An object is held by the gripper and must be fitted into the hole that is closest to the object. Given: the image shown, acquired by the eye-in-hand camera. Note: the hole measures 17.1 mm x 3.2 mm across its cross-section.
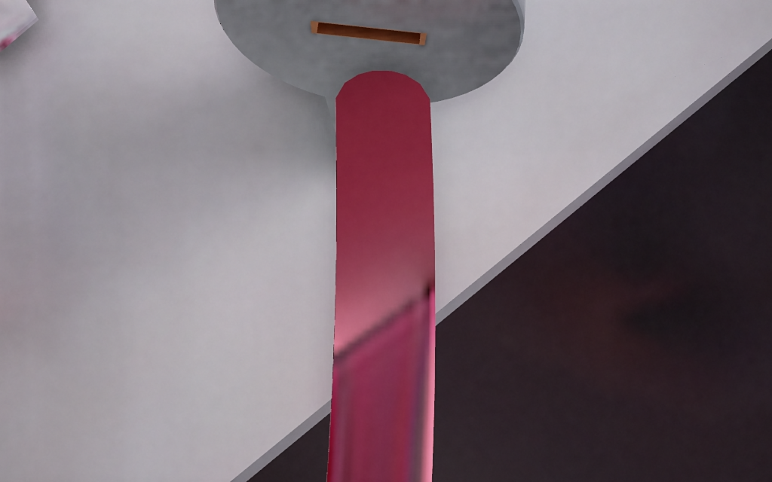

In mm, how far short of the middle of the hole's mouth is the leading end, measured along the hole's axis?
7.1 mm
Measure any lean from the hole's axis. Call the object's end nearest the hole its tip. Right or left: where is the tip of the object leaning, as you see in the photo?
left
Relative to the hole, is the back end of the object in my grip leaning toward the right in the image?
Yes
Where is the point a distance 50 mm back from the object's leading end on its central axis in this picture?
(374, 389)
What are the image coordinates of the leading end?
(385, 72)
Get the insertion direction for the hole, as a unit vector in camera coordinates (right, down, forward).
[0.09, -0.95, 0.30]
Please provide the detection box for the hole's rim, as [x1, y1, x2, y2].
[316, 22, 421, 44]
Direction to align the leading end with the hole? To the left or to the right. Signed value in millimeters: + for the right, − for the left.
-3.5
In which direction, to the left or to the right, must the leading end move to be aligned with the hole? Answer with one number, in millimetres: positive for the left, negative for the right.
3.5
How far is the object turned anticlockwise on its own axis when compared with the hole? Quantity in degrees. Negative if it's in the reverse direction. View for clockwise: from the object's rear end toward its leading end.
-5
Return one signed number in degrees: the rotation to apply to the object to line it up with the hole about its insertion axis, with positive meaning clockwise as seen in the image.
-5
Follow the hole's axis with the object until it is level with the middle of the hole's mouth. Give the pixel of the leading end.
(389, 34)
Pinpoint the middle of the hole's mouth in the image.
(368, 33)
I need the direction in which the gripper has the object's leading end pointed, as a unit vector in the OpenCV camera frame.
[0.03, -0.98, 0.21]
